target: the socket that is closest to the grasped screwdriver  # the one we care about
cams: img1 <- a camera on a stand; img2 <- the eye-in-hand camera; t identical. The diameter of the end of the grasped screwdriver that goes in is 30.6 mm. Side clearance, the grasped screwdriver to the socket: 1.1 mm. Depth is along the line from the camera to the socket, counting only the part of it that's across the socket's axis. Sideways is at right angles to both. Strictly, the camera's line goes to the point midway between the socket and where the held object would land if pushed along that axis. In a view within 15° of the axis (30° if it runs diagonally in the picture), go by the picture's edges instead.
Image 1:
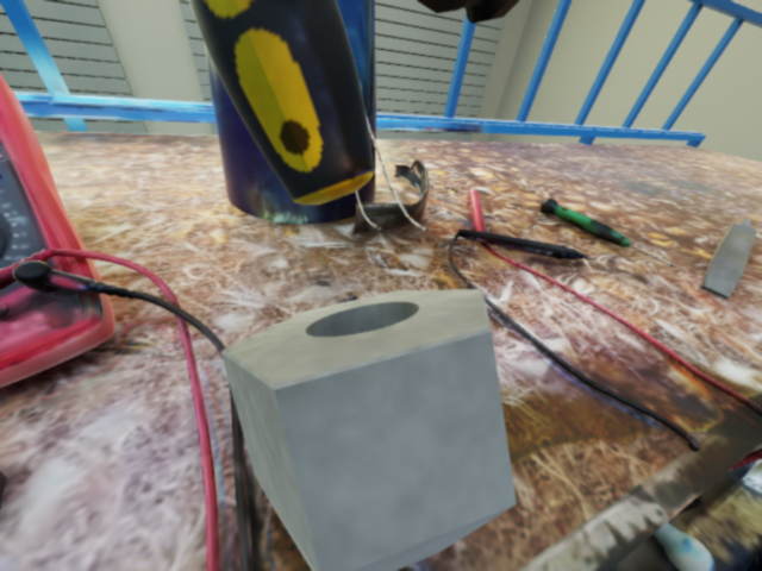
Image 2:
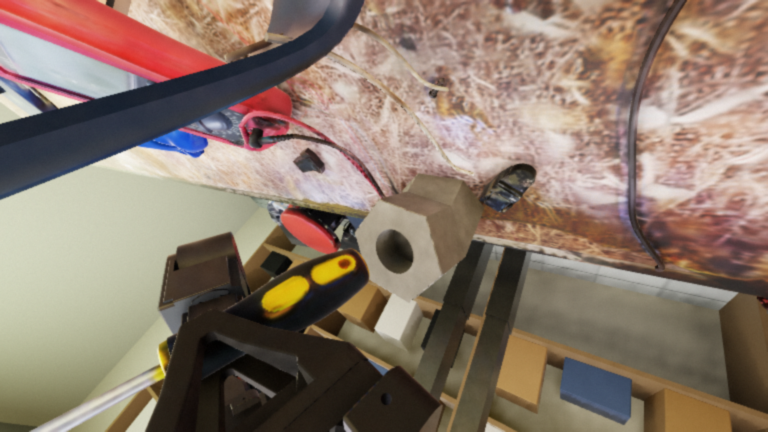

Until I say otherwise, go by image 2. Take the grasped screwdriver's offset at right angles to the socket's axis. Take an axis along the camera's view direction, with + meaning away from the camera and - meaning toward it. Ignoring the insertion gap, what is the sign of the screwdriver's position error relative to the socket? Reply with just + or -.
-

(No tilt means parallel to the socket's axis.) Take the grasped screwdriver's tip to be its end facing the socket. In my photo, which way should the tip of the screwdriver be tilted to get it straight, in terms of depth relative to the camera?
Away from the camera

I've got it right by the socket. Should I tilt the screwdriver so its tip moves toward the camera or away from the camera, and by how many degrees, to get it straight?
Tip away from the camera, 17°

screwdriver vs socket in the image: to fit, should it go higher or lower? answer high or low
low

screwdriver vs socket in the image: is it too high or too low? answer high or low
high
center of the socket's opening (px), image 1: (362, 316)
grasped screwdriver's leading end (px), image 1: (338, 197)
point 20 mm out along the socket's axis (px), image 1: (349, 248)
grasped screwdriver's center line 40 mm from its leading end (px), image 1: (274, 28)
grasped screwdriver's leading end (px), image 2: (361, 264)
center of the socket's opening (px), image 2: (393, 251)
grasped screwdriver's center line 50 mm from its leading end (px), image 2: (282, 306)
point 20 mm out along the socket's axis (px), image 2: (375, 261)
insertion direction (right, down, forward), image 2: [0.62, -0.21, 0.76]
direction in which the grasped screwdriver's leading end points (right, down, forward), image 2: [0.77, -0.34, 0.54]
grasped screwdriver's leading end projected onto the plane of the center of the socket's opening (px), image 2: (394, 247)
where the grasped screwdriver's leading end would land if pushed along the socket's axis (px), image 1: (362, 314)
